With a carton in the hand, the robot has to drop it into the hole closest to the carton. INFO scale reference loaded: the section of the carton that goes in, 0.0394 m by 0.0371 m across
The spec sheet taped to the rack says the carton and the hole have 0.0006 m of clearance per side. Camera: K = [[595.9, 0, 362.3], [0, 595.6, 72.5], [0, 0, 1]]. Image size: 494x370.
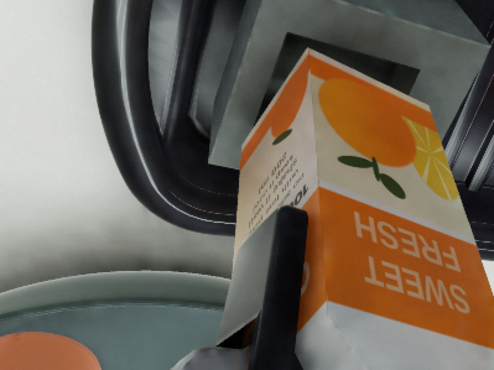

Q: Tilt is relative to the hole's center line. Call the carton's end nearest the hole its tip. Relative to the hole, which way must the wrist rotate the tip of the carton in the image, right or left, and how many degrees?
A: Left, 3 degrees

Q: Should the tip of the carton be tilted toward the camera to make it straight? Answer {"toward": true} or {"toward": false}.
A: {"toward": false}

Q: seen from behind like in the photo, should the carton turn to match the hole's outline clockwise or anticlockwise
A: anticlockwise
